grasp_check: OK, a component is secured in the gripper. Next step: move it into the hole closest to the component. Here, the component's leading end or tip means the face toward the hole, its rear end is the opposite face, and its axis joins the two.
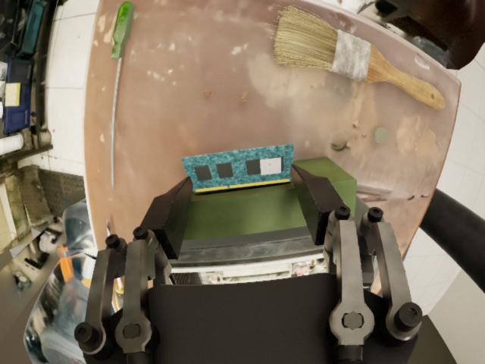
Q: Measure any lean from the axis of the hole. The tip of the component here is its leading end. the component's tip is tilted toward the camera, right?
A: no
